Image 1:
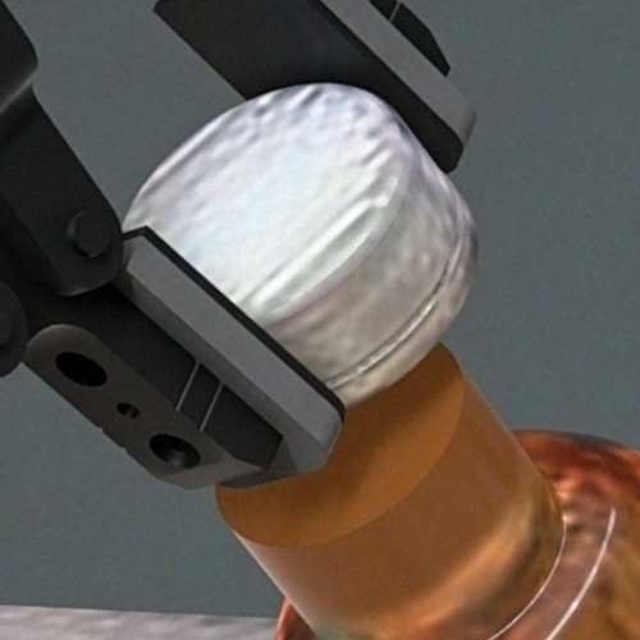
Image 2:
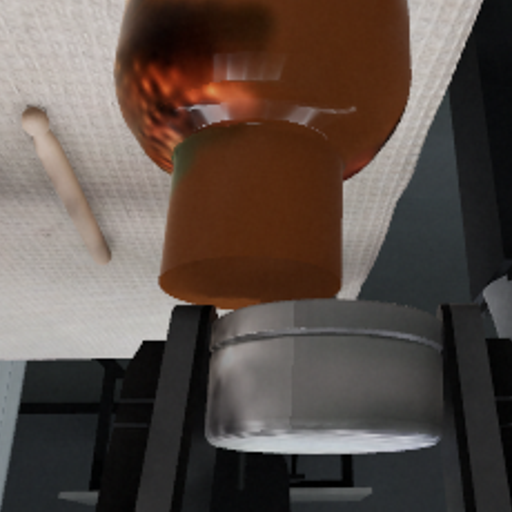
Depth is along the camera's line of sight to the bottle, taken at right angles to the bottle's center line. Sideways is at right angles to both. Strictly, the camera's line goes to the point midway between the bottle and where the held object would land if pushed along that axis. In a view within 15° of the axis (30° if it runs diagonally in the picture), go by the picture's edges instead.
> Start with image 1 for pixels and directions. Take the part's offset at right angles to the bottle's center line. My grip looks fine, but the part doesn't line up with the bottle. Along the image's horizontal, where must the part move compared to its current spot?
To the left of it.
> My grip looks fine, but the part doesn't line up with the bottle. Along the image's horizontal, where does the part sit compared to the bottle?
To the right of it.
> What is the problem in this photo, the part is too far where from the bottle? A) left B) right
B
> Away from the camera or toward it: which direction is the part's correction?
Toward the camera.
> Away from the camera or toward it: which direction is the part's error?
Away from the camera.
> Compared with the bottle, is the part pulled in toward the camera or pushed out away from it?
Pushed out
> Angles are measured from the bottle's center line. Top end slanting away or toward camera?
toward
